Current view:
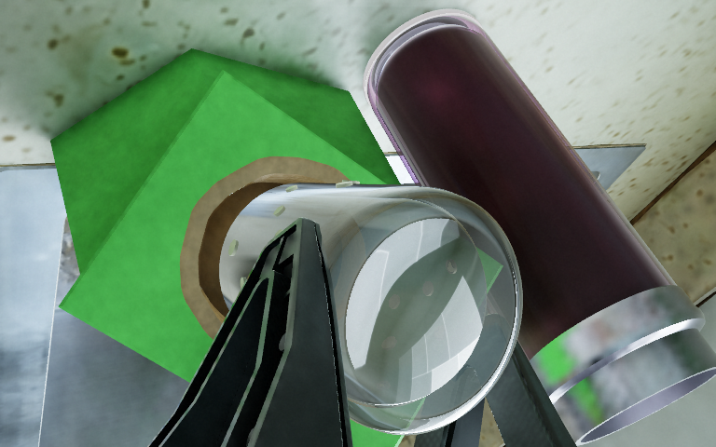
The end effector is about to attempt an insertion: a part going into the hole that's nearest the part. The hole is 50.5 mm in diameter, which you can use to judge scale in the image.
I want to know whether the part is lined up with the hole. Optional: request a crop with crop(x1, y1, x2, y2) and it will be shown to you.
crop(100, 40, 490, 430)
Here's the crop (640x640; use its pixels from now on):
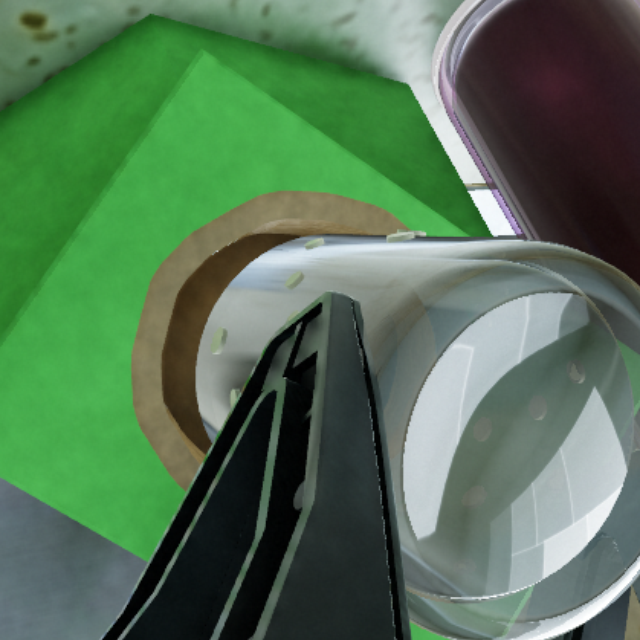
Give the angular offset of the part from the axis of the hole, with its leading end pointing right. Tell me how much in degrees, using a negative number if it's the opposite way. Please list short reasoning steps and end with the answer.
Leading end at (324, 368)
50 mm back along its center line: (486, 430)
If it were straight, that would be at (399, 391)
The difference has a component of 91.0 px right
At about 8.15 px/mm, that's 91.0 / 8.15 = 11.2 mm
Its tail end leans asin(11.2 / 50) = 13° that way, so its leading end points left
=> -13
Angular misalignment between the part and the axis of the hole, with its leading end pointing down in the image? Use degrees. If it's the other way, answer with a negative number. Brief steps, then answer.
Leading end at (324, 368)
50 mm back along its center line: (486, 430)
If it were straight, that would be at (399, 391)
The difference has a component of 43.3 px down in the image
At about 8.48 px/mm, that's 43.3 / 8.48 = 5.1 mm
Its tail end leans asin(5.1 / 50) = 6° that way, so its leading end points up in the image
=> -6
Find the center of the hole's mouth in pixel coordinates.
(309, 363)
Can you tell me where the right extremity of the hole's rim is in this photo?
(448, 361)
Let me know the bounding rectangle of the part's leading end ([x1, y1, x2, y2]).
[193, 235, 440, 498]
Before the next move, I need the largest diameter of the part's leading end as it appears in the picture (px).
267
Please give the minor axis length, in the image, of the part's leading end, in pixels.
242
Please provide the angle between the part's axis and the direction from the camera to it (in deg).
25
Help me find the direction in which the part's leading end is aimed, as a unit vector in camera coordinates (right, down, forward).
[-0.47, -0.10, 0.88]
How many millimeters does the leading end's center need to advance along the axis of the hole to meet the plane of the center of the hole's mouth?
Can't tell exactly when looking along the axis: roughly 9 to 29 mm. A look from the side would help.
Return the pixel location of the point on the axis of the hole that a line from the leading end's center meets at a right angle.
(324, 367)
